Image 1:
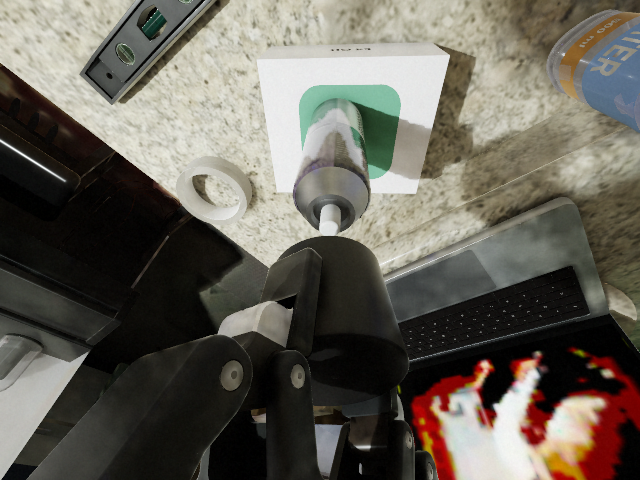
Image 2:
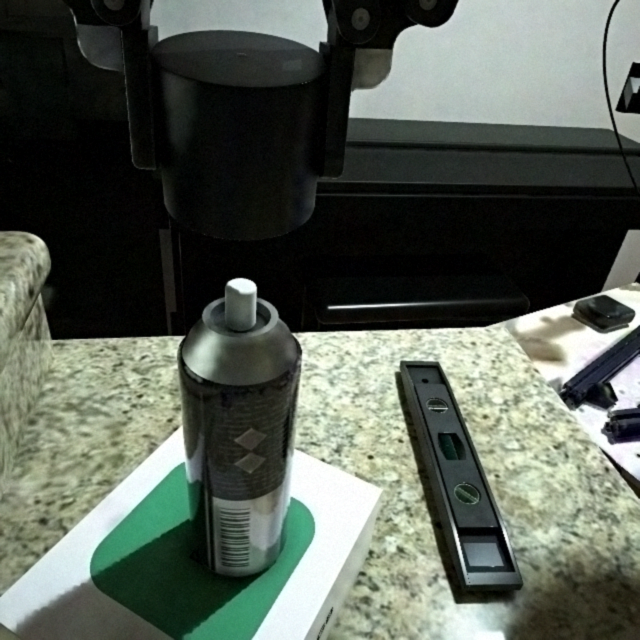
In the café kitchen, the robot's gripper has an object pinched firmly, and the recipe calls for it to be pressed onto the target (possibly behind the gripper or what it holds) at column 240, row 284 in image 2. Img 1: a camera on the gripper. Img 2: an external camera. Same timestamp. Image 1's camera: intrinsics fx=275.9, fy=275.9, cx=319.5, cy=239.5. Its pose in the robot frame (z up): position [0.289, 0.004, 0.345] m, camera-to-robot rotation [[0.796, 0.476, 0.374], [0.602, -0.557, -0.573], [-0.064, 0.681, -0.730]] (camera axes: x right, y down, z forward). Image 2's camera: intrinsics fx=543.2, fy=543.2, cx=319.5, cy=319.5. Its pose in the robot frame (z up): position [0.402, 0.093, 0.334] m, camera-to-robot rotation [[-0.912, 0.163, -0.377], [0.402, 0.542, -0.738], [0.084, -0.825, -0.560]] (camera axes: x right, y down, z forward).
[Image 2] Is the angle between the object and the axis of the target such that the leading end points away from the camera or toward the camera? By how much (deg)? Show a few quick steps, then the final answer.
If it were straight, the object would be seen about 68° from end-on
It's seen about 60° from end-on
Its tail end leans 68 - 60 = 8° toward the camera, so its leading end points away from the camera
Answer: 8° away
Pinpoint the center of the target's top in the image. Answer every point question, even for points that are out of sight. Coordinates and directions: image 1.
[329, 230]
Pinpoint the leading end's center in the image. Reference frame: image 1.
[326, 277]
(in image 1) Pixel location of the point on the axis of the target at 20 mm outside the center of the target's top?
[328, 255]
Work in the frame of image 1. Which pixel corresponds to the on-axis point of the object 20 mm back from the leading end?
[329, 312]
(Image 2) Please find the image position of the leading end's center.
[240, 198]
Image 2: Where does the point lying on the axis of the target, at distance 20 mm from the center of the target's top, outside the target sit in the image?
[240, 237]
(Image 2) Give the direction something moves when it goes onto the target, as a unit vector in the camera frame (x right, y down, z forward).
[-0.08, 0.82, 0.56]
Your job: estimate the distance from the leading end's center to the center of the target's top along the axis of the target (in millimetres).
34.5
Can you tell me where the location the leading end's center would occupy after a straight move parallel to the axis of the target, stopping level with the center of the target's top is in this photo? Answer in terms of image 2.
[240, 284]
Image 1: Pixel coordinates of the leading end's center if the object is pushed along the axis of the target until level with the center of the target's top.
[329, 230]
